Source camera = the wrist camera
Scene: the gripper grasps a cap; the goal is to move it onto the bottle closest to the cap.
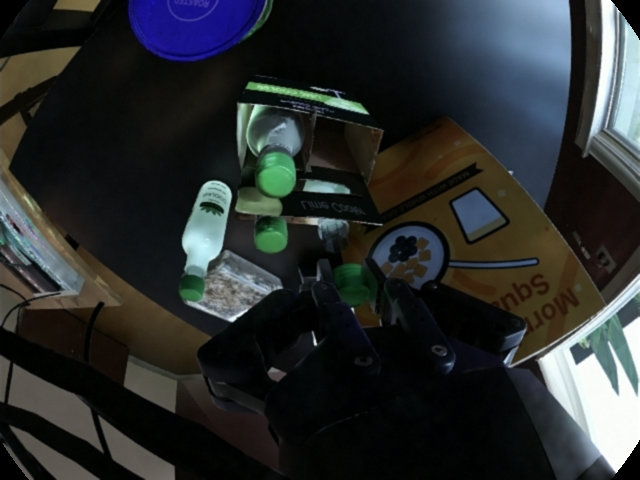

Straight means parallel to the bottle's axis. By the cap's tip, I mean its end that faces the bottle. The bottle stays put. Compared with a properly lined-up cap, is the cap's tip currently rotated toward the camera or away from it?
The tip is rotated 5° away from the camera.

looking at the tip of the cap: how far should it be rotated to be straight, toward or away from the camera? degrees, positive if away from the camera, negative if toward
-5°

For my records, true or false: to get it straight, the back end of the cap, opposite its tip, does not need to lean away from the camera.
False

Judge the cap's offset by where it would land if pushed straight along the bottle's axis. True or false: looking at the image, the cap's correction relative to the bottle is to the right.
False

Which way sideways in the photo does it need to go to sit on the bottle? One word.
left

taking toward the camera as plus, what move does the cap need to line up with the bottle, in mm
-10.9 mm
